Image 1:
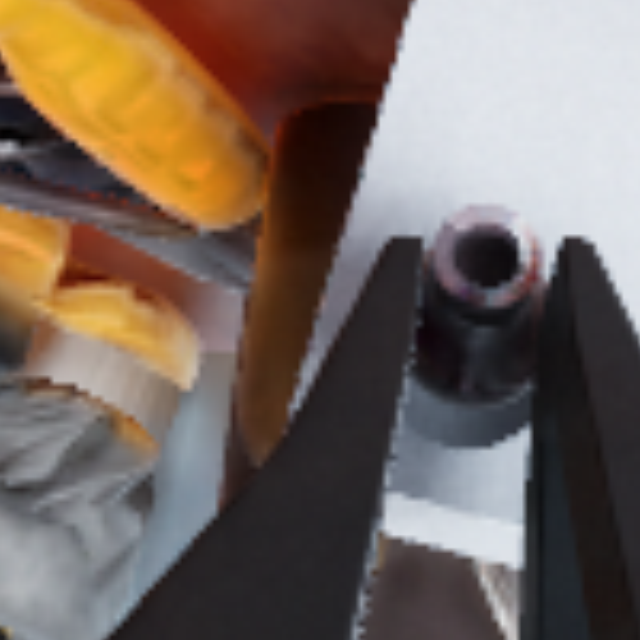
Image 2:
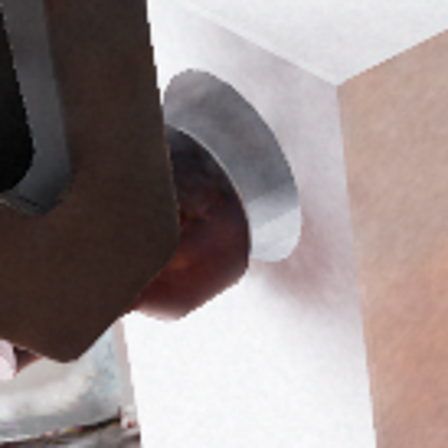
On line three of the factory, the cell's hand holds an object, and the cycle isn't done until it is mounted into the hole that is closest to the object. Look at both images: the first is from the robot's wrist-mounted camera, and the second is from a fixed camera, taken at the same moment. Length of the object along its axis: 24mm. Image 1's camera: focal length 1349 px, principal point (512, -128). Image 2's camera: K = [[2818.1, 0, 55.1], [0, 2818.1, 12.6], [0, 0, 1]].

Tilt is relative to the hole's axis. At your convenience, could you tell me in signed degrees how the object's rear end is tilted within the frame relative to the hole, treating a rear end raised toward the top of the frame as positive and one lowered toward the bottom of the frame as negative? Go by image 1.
+2°
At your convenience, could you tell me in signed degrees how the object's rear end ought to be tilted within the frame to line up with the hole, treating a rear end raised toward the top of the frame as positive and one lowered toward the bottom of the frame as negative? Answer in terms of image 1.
-2°
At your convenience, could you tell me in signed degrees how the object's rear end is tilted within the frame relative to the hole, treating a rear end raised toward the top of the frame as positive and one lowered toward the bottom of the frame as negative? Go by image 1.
+2°
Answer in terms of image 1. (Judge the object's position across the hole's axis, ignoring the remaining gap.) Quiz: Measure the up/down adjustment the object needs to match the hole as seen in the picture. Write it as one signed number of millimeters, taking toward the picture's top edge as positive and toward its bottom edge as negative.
-1.7 mm
